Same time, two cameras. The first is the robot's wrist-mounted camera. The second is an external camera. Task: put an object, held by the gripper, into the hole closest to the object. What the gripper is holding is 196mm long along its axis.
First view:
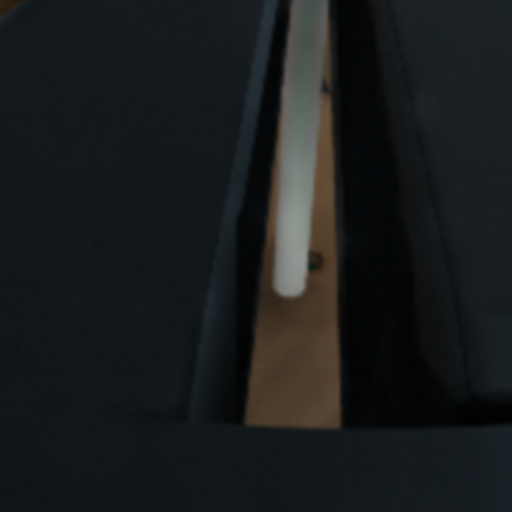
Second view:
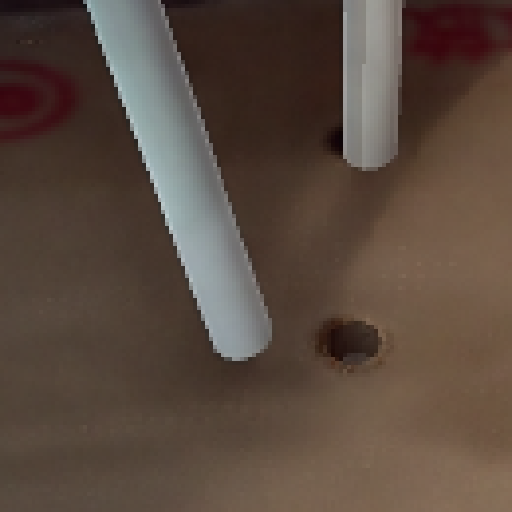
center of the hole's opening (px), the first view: (309, 259)
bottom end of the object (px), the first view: (289, 286)
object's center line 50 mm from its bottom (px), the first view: (301, 88)
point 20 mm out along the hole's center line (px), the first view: (331, 184)
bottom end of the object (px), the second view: (245, 343)
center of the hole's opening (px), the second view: (353, 343)
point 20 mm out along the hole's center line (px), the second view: (335, 162)
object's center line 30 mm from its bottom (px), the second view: (138, 42)
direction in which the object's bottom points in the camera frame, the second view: [0.19, 0.70, 0.69]
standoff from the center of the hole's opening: 3 mm
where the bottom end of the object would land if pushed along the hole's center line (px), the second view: (249, 368)
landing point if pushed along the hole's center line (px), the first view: (286, 297)
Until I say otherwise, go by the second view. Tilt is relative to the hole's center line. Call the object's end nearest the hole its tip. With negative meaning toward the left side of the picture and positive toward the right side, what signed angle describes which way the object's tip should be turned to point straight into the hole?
-7°
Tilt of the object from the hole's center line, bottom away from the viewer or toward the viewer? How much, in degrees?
toward, 3°
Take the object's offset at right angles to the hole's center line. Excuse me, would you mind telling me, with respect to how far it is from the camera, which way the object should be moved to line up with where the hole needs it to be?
Farther from the camera
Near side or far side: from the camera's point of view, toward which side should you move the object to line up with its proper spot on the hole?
Far side
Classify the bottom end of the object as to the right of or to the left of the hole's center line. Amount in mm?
left, 9 mm
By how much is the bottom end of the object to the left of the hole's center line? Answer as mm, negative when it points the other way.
9
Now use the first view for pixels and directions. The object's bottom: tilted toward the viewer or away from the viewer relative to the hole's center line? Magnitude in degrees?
away, 6°
